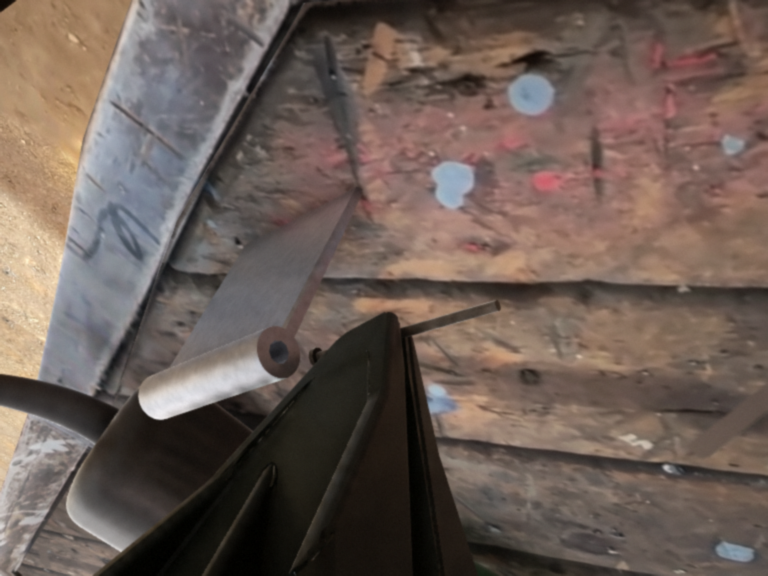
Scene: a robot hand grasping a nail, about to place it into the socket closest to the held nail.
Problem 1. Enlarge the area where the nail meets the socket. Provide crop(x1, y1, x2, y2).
crop(260, 290, 460, 490)
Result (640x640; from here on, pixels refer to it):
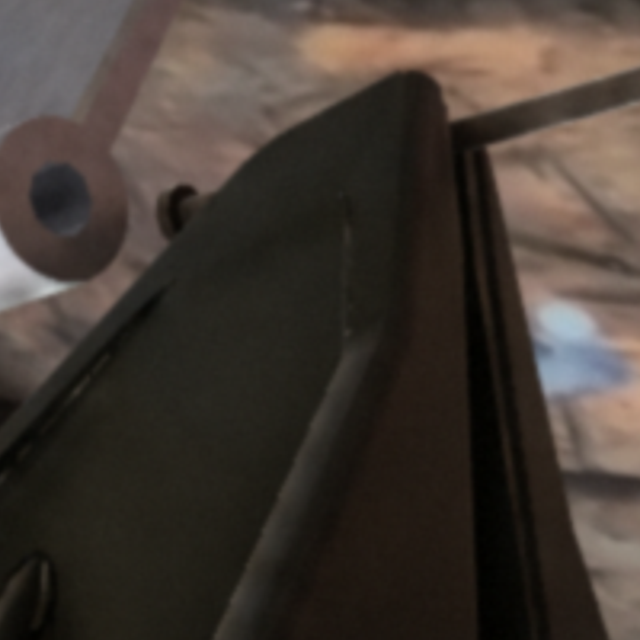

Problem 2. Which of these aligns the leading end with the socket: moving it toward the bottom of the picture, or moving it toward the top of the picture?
up

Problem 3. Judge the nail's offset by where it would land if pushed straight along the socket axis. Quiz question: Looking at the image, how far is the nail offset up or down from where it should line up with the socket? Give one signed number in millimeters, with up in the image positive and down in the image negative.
-4 mm

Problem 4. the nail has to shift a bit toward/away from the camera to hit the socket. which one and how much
toward, 5 mm

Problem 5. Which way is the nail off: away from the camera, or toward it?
away

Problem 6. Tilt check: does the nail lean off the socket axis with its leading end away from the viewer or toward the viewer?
toward

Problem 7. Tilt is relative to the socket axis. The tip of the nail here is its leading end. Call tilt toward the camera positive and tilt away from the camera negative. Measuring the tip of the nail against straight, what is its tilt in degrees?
+10.4°
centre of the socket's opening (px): (60, 198)
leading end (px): (176, 217)
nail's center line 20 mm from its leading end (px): (436, 143)
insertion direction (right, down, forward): [-0.68, 0.28, 0.68]
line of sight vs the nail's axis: 51.9°
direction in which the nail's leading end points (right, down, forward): [-0.80, 0.26, 0.53]

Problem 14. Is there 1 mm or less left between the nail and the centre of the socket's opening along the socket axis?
no
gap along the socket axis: 4 mm
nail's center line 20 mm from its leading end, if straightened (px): (394, 141)
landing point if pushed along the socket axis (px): (136, 231)
